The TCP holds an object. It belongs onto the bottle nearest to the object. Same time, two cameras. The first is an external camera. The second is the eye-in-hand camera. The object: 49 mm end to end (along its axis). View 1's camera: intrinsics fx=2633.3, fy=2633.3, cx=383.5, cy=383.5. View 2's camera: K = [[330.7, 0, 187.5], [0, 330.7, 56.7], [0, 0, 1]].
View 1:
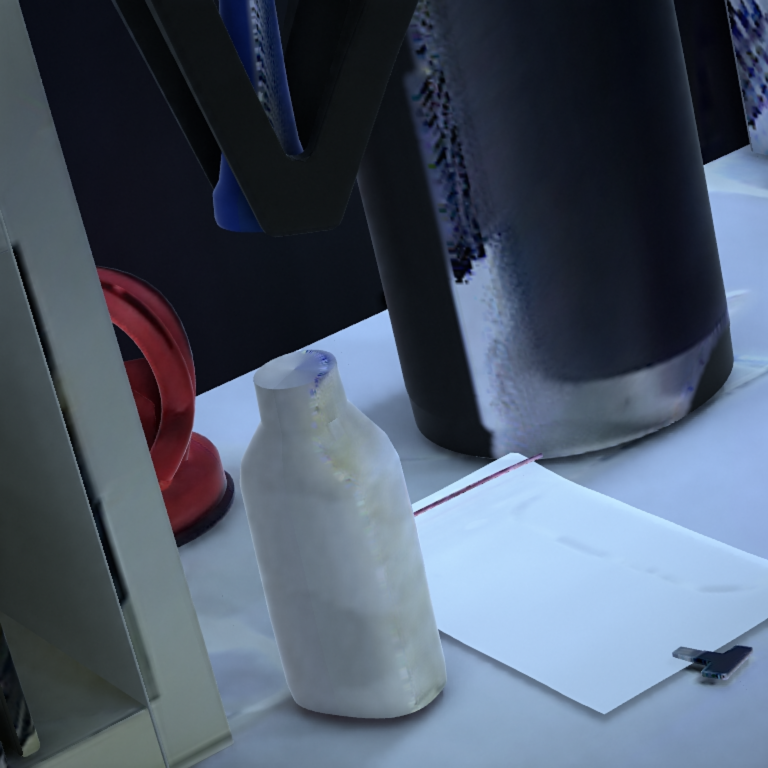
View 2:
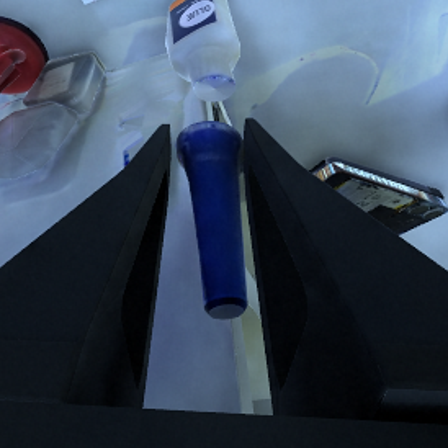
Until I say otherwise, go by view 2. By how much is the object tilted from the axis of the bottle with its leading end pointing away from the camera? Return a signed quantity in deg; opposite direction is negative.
6
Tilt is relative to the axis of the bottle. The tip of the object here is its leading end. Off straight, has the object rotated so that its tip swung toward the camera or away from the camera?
Away from the camera
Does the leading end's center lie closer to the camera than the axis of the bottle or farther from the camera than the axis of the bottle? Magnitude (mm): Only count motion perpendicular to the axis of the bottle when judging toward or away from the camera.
Closer, 4.4 mm
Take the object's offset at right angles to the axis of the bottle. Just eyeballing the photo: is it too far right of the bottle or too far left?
It's too far left.
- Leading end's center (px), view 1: (271, 214)
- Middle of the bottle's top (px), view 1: (294, 368)
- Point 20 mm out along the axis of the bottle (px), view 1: (270, 274)
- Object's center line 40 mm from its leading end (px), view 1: (240, 12)
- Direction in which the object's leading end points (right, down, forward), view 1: [0.13, 0.93, 0.35]
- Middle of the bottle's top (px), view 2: (214, 88)
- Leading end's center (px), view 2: (209, 142)
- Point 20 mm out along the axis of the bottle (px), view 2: (220, 126)
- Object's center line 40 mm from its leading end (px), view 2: (223, 269)
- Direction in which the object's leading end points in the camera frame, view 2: [-0.03, -0.55, 0.84]
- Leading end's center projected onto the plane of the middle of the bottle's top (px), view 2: (202, 82)
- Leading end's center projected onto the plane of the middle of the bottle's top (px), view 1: (307, 354)
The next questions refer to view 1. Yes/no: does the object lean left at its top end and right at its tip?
no
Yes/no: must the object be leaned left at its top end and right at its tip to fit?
yes
